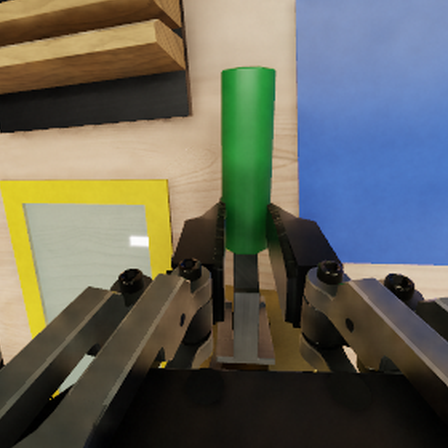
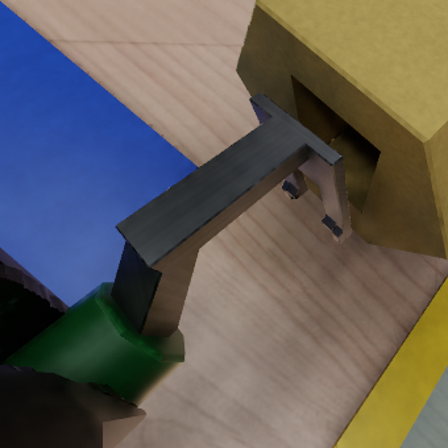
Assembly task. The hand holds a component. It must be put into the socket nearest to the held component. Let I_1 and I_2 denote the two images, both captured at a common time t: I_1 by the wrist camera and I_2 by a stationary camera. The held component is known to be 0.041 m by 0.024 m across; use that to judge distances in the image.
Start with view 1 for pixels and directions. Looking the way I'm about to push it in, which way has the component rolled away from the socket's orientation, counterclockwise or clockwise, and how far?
Counterclockwise, 8.9°.
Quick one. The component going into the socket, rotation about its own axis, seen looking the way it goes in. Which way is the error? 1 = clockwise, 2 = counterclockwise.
2
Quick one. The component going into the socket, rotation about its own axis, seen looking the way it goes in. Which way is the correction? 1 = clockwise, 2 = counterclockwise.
1
